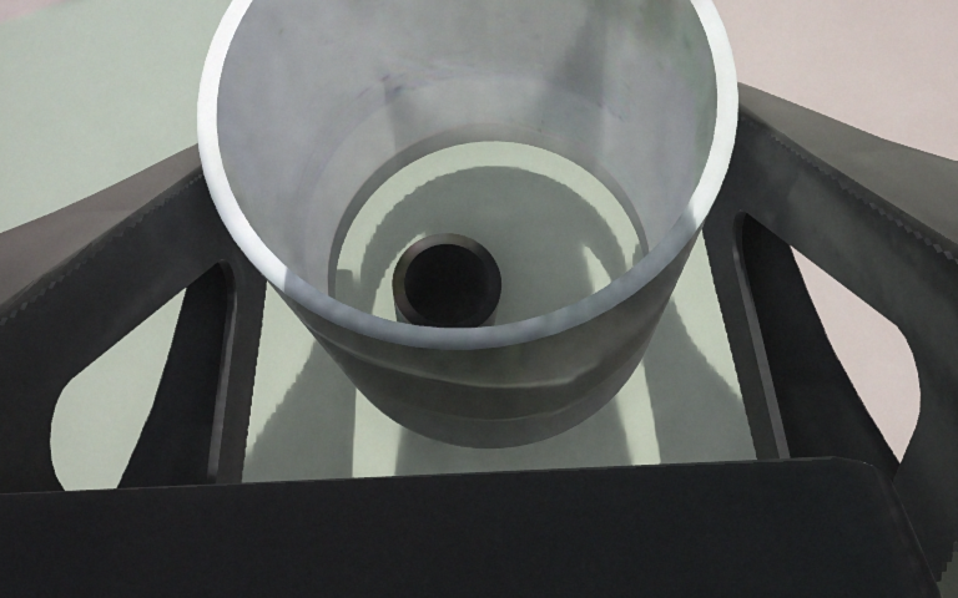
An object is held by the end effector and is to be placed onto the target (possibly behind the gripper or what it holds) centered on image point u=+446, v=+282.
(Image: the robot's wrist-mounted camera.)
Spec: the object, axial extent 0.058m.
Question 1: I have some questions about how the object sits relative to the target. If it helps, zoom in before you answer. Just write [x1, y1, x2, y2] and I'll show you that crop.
[200, 60, 650, 510]
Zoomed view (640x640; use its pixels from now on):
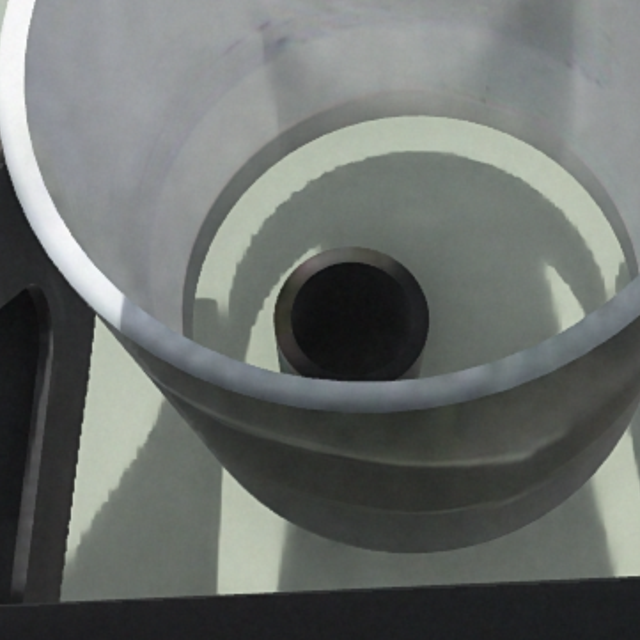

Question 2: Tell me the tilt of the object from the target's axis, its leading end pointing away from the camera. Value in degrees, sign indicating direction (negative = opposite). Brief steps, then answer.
If it were straight, the object would be seen about 21° from end-on
It's seen about 20° from end-on
Its upper end leans 21 - 20 = 1° toward the camera, so its leading end points away from the camera
Answer: +1

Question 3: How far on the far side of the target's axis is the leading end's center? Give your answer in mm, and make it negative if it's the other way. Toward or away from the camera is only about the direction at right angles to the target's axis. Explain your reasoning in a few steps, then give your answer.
Leading end at (412, 314), target at (351, 316)
Gap along the axis ≈ 3.4 mm
Pushed straight on, it lands at (410, 324)
Its miss has a component of 2.8 px toward the camera
Scale that way ≈ 8.13 px/mm
Offset = 2.8 / 8.13 = 0.3 mm
Answer: -0.3
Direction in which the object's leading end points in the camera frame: [0.06, 0.31, 0.95]
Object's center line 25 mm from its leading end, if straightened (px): (426, 222)
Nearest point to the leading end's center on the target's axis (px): (351, 306)
